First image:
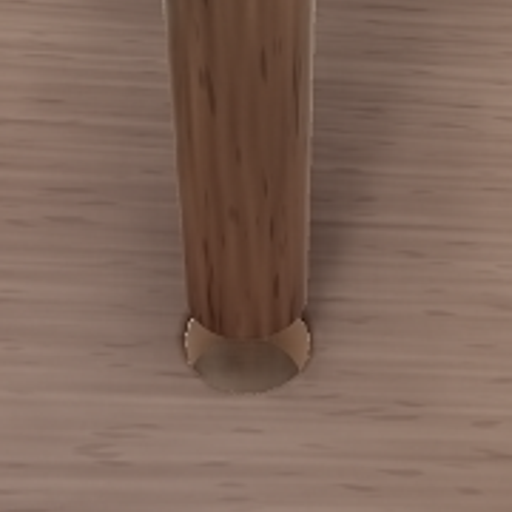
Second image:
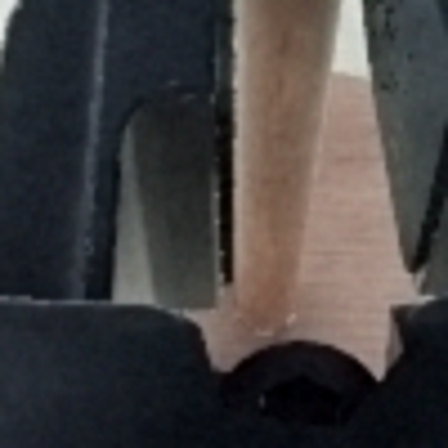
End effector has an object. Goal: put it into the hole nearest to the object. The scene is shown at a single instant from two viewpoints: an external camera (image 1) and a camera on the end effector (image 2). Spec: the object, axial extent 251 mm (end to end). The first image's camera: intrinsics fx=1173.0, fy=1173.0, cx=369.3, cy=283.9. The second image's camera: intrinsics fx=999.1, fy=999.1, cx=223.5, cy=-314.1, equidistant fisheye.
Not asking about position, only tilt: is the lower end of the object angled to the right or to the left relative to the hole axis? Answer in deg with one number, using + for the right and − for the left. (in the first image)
3
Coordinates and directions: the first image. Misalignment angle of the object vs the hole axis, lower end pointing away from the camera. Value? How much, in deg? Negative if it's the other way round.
-10
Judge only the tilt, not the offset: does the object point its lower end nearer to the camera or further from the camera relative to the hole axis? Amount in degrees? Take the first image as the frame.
10 degrees nearer
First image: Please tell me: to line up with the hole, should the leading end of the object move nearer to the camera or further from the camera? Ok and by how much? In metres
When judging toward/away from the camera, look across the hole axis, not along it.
0.0018 m nearer
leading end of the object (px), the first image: (246, 299)
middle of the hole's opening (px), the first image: (248, 336)
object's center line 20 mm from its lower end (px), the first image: (242, 139)
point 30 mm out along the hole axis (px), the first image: (258, 136)
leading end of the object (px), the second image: (265, 306)
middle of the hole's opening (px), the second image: (265, 307)
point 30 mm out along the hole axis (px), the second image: (263, 242)
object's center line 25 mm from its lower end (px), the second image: (268, 273)
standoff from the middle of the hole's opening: 0.0040 m
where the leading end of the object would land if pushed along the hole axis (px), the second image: (265, 314)
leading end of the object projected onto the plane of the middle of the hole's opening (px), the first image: (245, 321)
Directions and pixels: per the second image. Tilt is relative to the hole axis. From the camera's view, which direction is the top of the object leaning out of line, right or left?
Right
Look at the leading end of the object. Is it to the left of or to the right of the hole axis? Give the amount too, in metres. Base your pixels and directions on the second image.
0.0000 m
